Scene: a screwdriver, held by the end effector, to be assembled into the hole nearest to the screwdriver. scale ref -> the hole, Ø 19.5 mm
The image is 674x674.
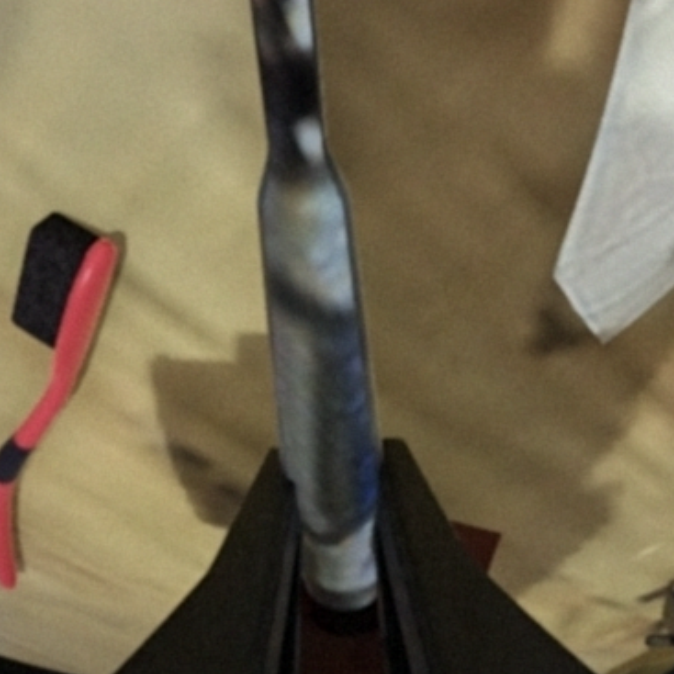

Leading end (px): (344, 577)
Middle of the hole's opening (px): (349, 596)
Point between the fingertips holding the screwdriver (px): (336, 462)
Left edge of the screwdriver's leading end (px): (305, 581)
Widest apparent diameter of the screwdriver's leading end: 80 px
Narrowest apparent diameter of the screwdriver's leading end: 66 px
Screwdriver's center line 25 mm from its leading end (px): (338, 524)
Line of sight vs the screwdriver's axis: 25°
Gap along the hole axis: 1.1 mm
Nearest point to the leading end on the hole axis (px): (349, 594)
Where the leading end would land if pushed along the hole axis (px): (345, 579)
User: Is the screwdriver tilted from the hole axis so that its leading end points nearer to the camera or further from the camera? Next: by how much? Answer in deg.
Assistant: 0°
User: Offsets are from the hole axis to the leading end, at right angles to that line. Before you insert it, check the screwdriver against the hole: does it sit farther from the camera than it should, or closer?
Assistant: Farther
